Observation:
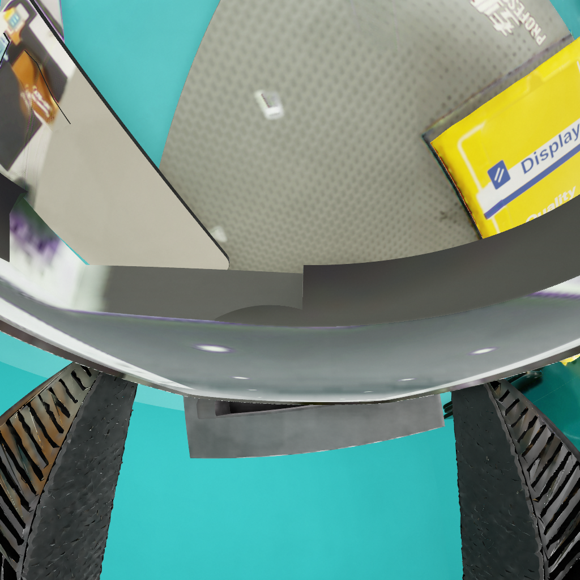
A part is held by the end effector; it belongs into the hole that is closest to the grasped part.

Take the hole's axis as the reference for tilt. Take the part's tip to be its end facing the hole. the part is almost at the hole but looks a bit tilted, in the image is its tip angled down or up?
its tip is angled down.
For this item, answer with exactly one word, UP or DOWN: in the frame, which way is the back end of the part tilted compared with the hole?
UP
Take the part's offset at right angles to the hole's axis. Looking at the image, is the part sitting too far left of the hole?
Yes
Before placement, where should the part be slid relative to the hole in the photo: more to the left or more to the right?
It should be slid more to the right.
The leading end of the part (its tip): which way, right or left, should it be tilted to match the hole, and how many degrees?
Right, 13°
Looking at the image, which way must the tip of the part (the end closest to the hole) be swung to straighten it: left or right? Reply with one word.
right
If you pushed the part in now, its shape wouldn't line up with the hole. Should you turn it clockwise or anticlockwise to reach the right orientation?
Turn it anticlockwise.
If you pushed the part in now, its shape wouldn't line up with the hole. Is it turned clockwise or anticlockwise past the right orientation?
It's turned clockwise past it.
